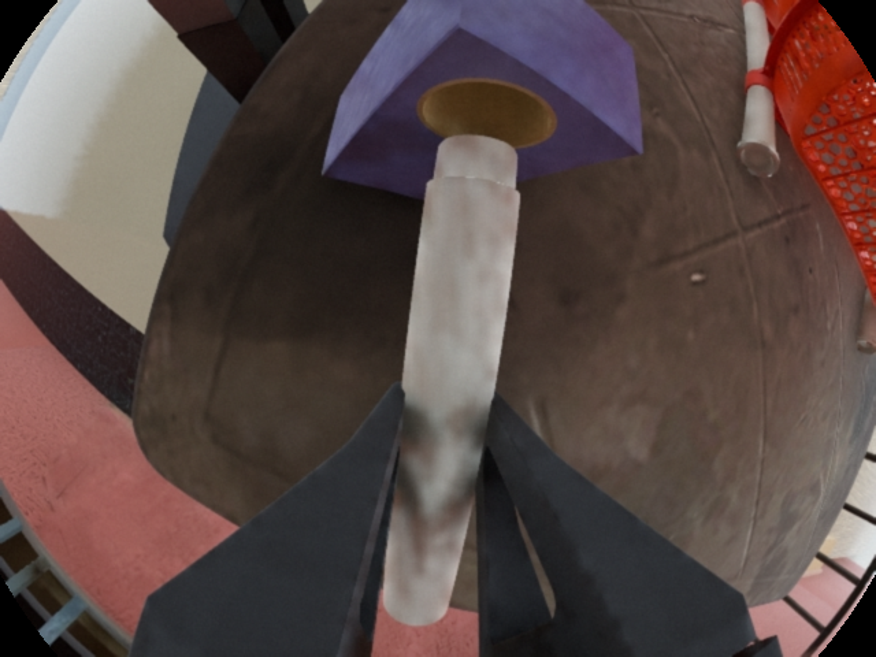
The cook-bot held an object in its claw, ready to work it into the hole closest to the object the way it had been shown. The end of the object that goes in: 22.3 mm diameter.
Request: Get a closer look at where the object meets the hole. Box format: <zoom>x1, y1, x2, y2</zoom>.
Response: <zoom>240, 50, 710, 520</zoom>
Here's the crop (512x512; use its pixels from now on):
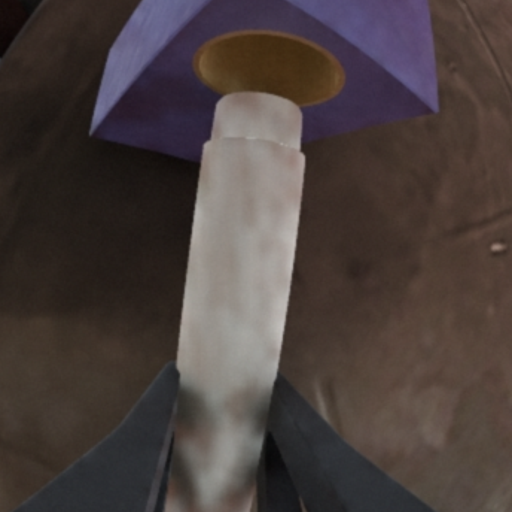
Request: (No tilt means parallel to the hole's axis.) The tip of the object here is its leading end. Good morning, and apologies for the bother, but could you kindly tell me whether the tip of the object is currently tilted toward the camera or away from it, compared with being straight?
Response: Toward
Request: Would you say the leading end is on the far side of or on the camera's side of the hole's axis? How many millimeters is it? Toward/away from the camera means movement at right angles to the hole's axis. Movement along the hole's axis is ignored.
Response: 9.0 mm to the far side
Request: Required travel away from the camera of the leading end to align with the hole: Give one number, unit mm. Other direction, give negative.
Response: -9.0
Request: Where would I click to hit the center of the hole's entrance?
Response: (268, 74)
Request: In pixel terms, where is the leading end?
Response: (259, 107)
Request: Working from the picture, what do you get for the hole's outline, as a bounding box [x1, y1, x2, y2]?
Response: [199, 34, 338, 105]
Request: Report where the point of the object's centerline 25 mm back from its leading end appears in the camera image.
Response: (246, 216)
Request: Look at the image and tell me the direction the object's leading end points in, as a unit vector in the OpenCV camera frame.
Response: [0.12, -0.98, -0.17]
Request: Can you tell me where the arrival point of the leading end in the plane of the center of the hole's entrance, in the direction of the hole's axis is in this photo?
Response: (261, 93)
